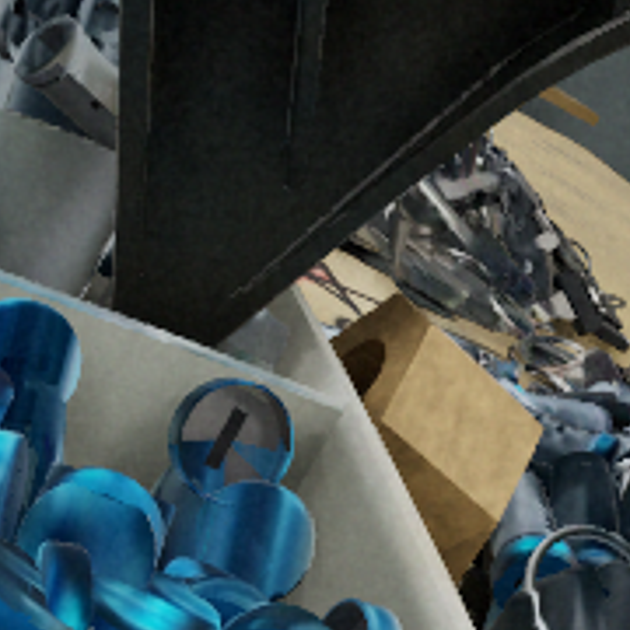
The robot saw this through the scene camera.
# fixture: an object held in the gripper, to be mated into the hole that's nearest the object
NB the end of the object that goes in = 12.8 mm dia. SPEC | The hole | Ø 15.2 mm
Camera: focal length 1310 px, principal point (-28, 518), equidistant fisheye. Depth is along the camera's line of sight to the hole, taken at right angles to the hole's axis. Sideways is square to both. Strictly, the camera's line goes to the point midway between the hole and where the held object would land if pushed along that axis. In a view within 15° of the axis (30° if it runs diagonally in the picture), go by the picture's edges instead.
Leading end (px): (271, 359)
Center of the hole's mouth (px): (350, 378)
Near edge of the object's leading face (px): (276, 366)
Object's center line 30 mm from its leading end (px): (96, 264)
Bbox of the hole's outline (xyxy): [315, 338, 386, 418]
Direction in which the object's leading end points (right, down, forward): [0.89, 0.46, 0.05]
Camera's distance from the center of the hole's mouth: 20.3 cm
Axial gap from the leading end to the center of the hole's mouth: 11.3 mm
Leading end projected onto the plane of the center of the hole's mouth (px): (323, 403)
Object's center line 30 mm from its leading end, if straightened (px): (119, 239)
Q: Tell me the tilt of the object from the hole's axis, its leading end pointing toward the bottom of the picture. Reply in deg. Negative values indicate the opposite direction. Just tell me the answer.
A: -10
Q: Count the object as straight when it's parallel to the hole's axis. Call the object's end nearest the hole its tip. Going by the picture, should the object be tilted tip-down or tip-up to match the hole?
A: tip-down
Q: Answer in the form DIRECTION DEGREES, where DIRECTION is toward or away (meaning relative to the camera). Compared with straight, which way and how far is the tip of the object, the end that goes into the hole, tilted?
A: toward 10
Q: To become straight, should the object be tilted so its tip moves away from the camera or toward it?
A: It should be tilted so its tip moves away from the camera.
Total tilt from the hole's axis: 14°
